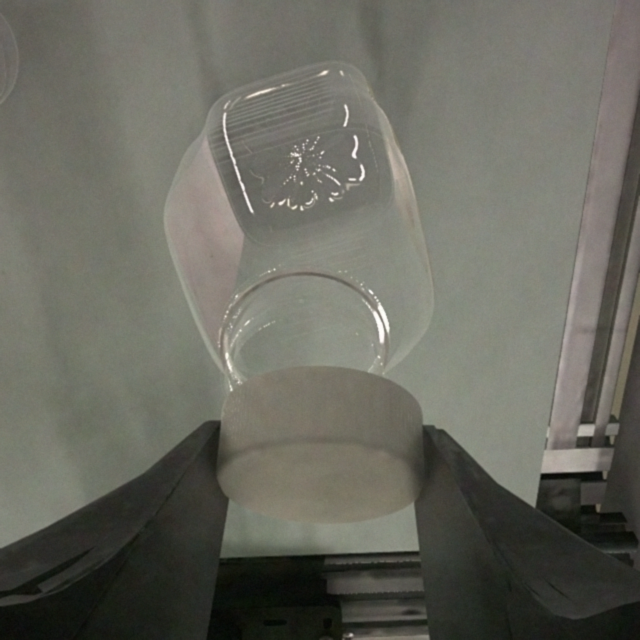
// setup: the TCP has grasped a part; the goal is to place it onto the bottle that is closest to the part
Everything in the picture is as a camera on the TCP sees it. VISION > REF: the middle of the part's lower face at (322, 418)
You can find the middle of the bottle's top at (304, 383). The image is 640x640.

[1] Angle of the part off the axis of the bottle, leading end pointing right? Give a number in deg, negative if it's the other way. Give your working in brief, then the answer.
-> Leading end at (322, 418)
10 mm back along its center line: (320, 461)
If it were straight, that would be at (323, 447)
The difference has a component of 3.1 px left
At about 4.9 px/mm, that's 3.1 / 4.9 = 0.6 mm
Its rear end leans asin(0.6 / 10) = 3° that way, so its leading end points right
Final answer: 3
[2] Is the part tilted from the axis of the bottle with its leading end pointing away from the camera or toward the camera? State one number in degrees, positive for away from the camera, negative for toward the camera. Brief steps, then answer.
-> If it were straight, the part would be seen about 36° from end-on
It's seen about 62° from end-on
Its rear end leans 62 - 36 = 26° away from the camera, so its leading end points toward the camera
Final answer: -26
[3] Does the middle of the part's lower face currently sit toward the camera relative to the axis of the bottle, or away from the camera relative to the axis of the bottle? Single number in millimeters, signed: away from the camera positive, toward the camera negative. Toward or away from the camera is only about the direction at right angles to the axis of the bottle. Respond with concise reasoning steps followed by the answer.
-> Leading end at (322, 418), bottle at (304, 383)
Gap along the axis ≈ 13.7 mm
Pushed straight on, it lands at (320, 383)
Its miss has a component of 1.4 px away from the camera
Scale that way ≈ 3.63 px/mm
Offset = 1.4 / 3.63 = 0.4 mm
Final answer: 0.4
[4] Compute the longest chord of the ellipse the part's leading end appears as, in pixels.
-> 200
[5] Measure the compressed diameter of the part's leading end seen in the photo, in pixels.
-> 96
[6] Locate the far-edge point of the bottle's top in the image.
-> (307, 447)
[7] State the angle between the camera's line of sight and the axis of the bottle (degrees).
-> 33
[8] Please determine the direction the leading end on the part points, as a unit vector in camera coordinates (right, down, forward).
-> [0.03, -0.81, 0.59]
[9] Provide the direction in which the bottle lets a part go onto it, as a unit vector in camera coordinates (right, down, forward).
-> [-0.02, -0.46, 0.89]
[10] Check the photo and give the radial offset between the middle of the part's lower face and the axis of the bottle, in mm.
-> 3.7
